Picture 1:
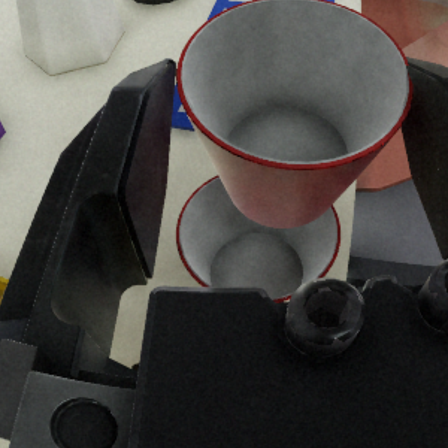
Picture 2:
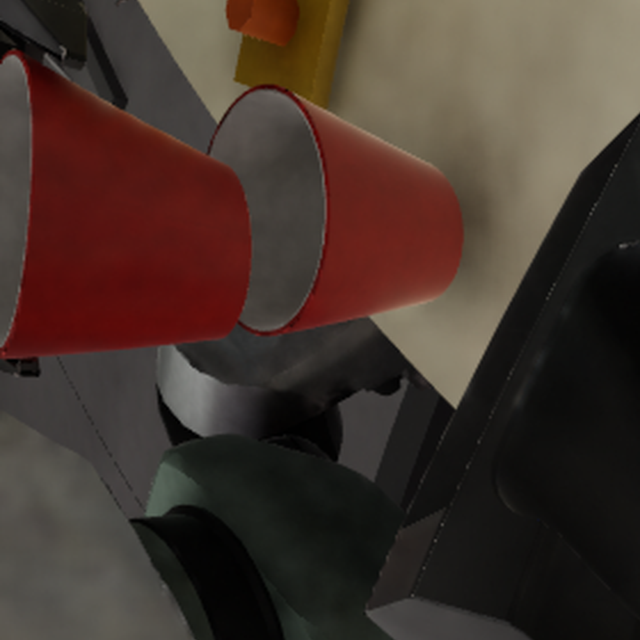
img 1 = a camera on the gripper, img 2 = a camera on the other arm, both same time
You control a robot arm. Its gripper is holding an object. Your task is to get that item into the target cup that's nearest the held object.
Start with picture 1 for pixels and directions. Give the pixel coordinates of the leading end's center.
(282, 178)

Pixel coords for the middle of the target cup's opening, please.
(258, 228)

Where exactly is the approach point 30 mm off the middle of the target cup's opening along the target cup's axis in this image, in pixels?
(260, 175)

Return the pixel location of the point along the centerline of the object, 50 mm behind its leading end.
(296, 65)

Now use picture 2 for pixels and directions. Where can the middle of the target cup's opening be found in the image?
(258, 208)

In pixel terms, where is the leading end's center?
(215, 250)

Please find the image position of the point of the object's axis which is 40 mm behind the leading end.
(40, 213)

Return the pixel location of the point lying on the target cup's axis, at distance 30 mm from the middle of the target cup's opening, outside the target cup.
(145, 187)

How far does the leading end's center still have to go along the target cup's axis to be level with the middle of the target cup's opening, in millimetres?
16 mm

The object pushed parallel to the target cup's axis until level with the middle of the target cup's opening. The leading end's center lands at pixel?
(274, 258)

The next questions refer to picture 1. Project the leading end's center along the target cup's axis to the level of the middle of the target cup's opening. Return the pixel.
(279, 204)

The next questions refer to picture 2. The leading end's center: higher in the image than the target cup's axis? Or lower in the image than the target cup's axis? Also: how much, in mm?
Lower, 10 mm

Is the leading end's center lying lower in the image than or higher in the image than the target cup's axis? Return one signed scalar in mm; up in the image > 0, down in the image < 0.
-10

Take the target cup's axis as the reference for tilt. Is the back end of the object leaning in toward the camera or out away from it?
away

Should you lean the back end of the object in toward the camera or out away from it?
toward

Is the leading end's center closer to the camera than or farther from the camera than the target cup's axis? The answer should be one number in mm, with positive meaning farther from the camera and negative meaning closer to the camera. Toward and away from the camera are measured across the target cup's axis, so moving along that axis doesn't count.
-7

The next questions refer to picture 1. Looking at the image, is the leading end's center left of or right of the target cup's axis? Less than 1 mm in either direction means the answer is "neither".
Right

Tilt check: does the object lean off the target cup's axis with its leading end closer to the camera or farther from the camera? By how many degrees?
Farther, 6°
